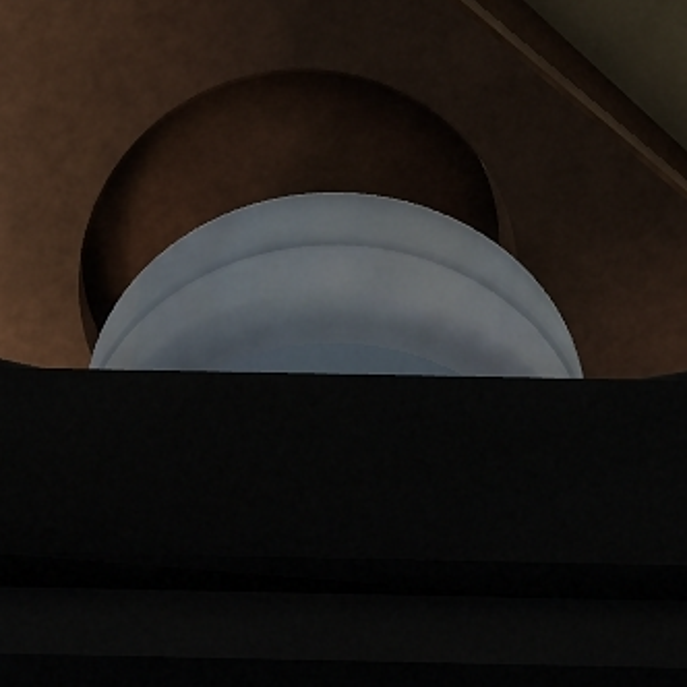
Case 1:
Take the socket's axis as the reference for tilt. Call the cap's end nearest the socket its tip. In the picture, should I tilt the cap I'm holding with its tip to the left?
Yes
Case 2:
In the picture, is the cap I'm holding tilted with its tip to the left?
No
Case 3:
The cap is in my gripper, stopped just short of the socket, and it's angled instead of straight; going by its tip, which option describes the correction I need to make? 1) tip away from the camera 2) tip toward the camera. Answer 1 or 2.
1
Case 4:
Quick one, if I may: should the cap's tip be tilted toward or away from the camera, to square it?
Away
